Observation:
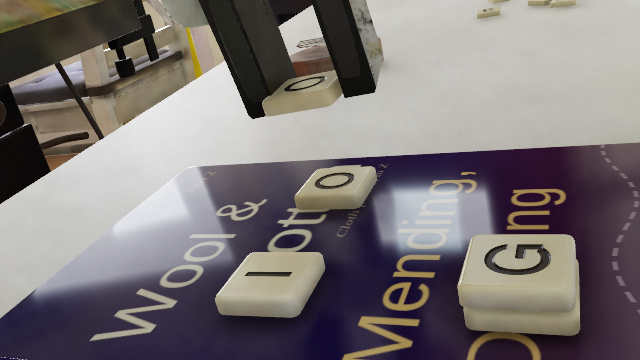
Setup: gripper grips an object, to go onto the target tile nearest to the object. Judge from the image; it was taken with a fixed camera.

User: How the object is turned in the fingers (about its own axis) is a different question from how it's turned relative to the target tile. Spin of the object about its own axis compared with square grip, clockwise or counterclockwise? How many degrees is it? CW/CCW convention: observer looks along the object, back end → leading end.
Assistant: Clockwise, 5 degrees
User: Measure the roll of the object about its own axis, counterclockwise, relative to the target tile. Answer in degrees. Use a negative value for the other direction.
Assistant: 0
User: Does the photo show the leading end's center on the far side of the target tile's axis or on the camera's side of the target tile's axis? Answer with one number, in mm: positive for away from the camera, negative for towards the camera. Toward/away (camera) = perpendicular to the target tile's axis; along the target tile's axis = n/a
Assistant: -2.6
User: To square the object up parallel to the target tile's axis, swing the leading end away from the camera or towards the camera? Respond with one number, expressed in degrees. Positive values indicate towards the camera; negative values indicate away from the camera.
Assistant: -1
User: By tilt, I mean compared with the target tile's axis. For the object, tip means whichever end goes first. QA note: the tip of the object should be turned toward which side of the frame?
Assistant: Left
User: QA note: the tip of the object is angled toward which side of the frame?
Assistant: Right
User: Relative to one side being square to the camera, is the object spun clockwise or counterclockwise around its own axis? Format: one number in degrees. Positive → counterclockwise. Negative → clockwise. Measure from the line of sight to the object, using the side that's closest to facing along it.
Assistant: -26
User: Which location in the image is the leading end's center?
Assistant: (310,99)
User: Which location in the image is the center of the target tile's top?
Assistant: (335,180)
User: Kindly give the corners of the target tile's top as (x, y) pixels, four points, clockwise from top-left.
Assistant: (315,167), (376,164), (356,194), (291,196)
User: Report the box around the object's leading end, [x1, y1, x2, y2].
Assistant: [263, 81, 354, 118]
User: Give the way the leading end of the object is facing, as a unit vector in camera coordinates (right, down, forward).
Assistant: [0.28, 0.89, 0.37]
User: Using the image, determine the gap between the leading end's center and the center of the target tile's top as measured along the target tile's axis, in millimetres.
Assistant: 25.3 mm
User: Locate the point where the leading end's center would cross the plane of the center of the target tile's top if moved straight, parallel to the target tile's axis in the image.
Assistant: (329,185)
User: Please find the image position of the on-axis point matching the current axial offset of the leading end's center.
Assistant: (316,95)
